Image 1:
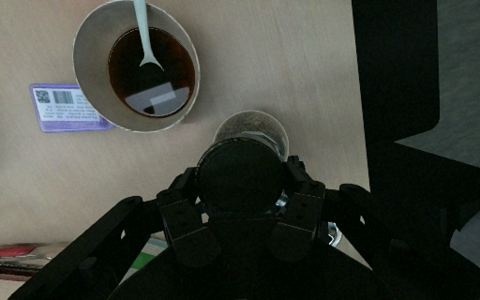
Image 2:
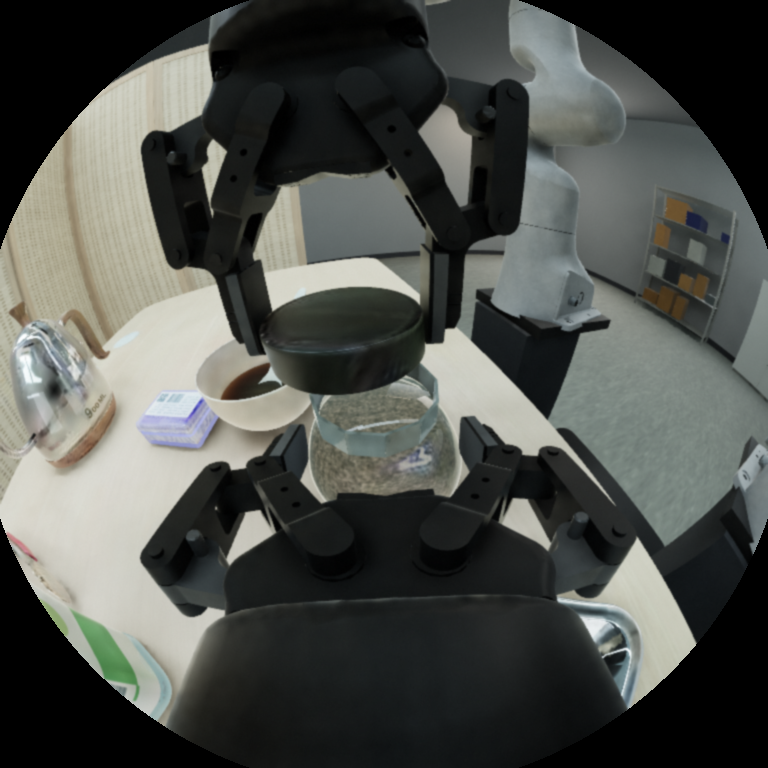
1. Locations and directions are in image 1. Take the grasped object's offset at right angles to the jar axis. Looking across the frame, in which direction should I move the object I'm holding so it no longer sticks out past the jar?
To the right.
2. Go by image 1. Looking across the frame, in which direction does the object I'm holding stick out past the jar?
To the left.
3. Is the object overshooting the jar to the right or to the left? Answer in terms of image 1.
left
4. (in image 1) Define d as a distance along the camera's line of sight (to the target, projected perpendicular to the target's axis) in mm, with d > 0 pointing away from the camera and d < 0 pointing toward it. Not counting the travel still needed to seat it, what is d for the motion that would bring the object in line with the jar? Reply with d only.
3.8
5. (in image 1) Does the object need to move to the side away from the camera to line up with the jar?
Yes
